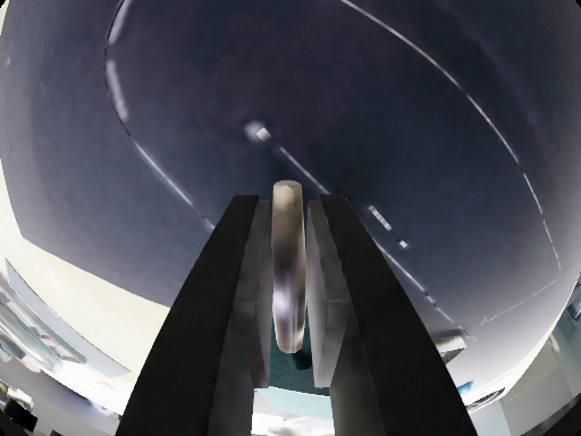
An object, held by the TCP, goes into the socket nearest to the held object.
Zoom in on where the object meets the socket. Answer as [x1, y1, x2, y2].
[240, 270, 380, 410]
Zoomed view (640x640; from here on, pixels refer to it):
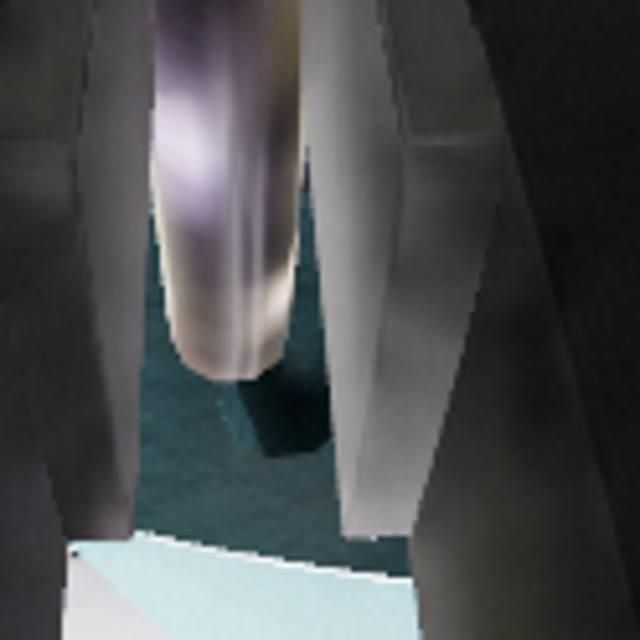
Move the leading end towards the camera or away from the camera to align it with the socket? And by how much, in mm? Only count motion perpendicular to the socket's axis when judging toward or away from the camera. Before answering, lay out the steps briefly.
Leading end at (230, 332), socket at (287, 396)
Gap along the axis ≈ 11.3 mm
Pushed straight in, it lands at (249, 382)
Its miss has a component of 25.0 px away from the camera
Scale that way ≈ 8.86 px/mm
Offset = 25.0 / 8.86 = 2.8 mm
Answer: Towards, 2.8 mm
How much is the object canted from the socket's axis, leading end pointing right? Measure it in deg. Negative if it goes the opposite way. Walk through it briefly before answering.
Leading end at (230, 332)
30 mm back along its center line: (226, 127)
If it were straight, that would be at (158, 137)
The difference has a component of 67.5 px right
At about 14.09 px/mm, that's 67.5 / 14.09 = 4.8 mm
Its tail end leans asin(4.8 / 30) = 9° that way, so its leading end points left
Answer: -9
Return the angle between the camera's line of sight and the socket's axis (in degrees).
25°
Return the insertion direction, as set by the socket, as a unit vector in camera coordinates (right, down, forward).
[0.17, 0.82, 0.54]
